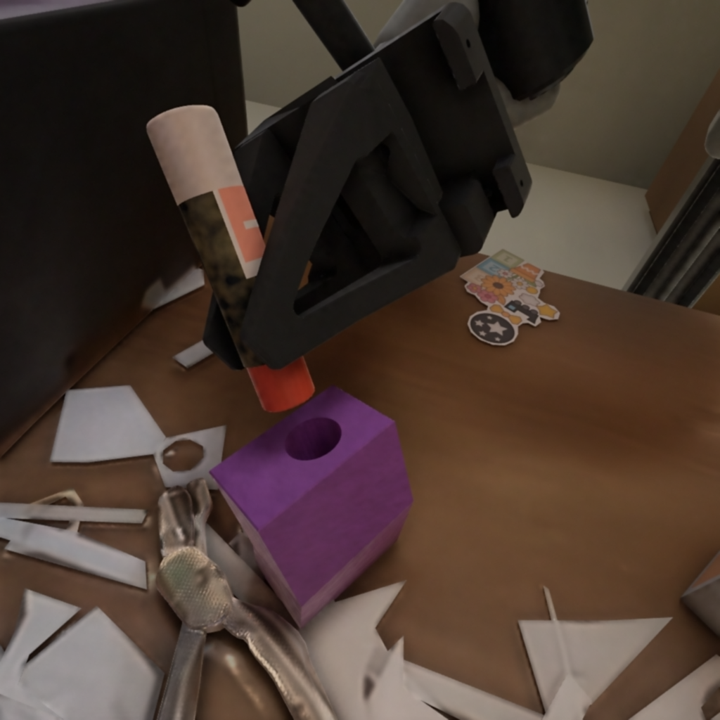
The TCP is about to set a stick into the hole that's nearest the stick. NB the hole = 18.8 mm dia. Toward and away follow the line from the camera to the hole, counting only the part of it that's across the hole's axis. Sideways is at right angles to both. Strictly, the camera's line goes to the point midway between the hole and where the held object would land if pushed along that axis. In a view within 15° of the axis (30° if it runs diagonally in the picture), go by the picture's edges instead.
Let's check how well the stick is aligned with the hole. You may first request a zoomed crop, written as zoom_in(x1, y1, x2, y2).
zoom_in(100, 190, 470, 560)
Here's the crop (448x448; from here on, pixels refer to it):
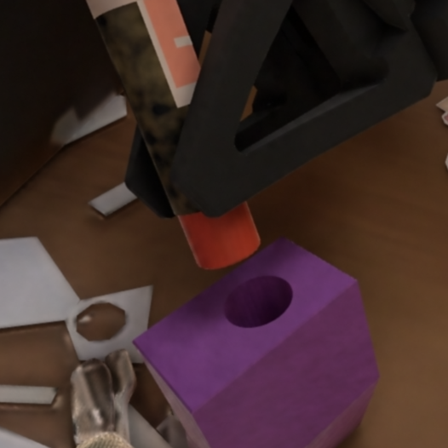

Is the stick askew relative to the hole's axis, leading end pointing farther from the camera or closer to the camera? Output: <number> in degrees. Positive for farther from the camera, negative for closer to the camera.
-18

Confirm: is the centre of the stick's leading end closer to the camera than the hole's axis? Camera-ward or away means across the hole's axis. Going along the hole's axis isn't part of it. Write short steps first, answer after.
Leading end at [230, 254], hole at [258, 300]
Gap along the axis ≈ 13.9 mm
Pushed straight in, it lands at [245, 293]
Its miss has a component of 11.3 px farther from the camera
Scale that way ≈ 2.47 px/mm
Offset = 11.3 / 2.47 = 4.6 mm
Final answer: no

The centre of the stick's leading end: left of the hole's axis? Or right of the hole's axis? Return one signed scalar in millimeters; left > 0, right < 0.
2.4
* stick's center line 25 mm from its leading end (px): [194, 163]
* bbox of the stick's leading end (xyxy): [198, 239, 261, 271]
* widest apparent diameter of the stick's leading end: 67 px
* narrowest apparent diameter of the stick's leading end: 21 px
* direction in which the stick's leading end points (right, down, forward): [0.30, 0.91, 0.28]
